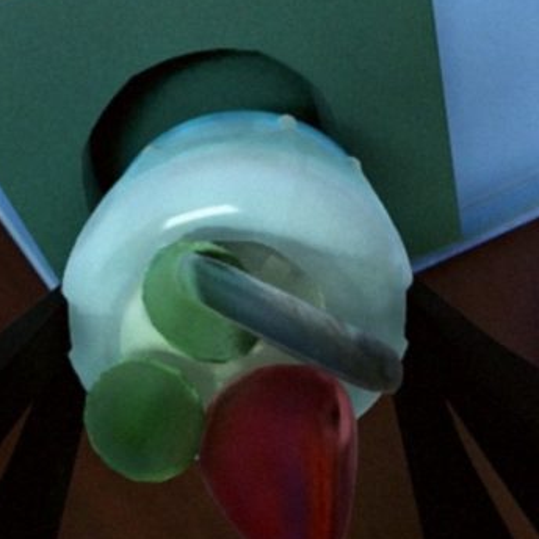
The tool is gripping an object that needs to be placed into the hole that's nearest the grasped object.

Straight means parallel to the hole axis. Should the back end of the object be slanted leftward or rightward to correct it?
It should be slanted rightward.

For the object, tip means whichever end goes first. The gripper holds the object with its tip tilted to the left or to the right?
The tip is tilted to the right.

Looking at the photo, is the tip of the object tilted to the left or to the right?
To the right.

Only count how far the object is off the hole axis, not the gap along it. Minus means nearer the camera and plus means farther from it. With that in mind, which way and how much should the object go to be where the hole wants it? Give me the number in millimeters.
-11 mm

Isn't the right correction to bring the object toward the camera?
Yes

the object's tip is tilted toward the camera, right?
no

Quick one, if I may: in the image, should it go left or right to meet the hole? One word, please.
left

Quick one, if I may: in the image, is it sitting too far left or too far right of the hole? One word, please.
right

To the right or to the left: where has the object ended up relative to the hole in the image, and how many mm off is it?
To the right, 1 mm
